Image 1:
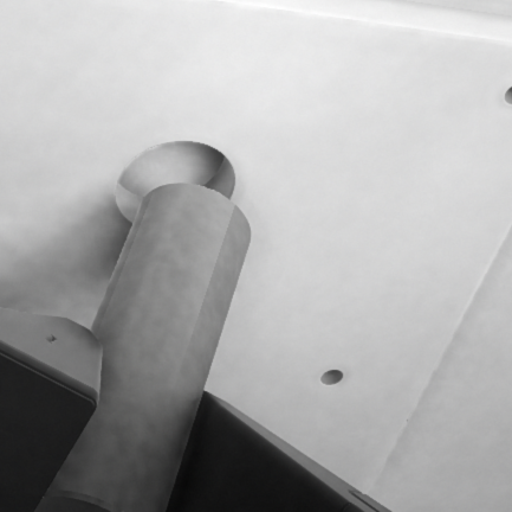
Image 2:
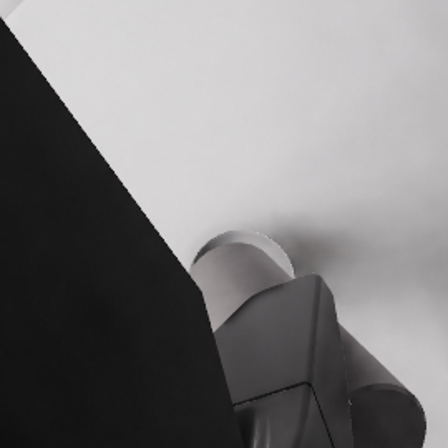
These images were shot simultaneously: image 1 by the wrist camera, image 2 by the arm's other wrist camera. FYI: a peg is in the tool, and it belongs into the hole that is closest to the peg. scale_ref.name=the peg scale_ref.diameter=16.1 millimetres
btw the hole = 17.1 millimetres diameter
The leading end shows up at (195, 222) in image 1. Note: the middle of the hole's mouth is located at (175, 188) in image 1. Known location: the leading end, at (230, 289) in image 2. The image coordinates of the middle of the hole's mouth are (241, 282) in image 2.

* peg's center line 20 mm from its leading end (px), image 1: (155, 334)
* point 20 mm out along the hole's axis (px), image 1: (199, 289)
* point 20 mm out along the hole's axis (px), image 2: (235, 316)
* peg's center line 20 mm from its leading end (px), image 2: (278, 343)
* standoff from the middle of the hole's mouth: 7.4 mm
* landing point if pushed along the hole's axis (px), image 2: (232, 277)
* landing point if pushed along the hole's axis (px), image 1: (187, 186)

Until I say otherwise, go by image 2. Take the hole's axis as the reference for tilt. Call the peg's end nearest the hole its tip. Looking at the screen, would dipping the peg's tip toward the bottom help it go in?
Yes

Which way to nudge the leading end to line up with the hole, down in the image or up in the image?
down
